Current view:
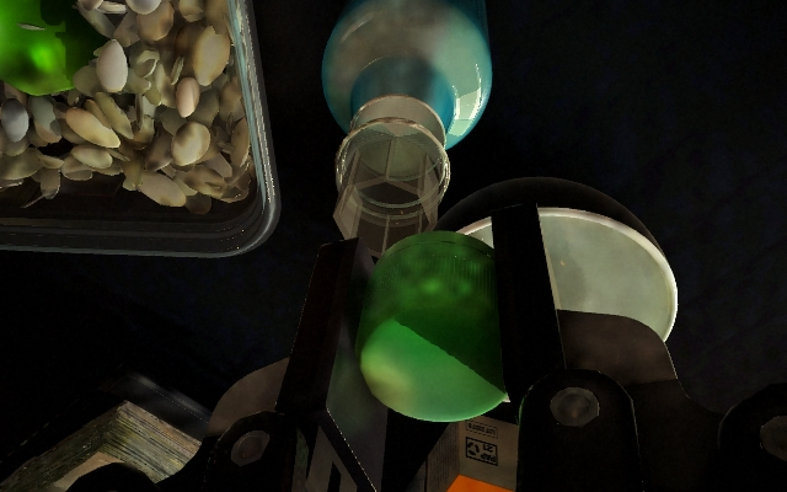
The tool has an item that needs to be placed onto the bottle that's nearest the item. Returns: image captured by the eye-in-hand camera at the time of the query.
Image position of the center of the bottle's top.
(384, 219)
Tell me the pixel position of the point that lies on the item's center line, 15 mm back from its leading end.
(437, 351)
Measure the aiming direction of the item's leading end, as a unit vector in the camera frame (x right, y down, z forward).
[0.10, -0.55, 0.83]
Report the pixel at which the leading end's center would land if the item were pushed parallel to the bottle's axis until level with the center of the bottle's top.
(443, 220)
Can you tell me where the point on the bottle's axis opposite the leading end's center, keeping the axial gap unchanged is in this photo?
(374, 289)
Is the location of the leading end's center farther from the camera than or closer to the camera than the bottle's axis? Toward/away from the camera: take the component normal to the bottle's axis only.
Closer
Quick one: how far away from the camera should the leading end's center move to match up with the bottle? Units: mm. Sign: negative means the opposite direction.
1
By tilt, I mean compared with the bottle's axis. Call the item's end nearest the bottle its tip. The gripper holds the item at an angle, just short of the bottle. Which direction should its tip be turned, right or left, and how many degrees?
Left, 2 degrees
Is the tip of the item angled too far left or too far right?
Too far right
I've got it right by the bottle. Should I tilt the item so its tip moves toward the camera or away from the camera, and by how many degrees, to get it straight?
Tip toward the camera, 5°
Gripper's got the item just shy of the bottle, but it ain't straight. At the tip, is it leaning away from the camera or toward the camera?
Away
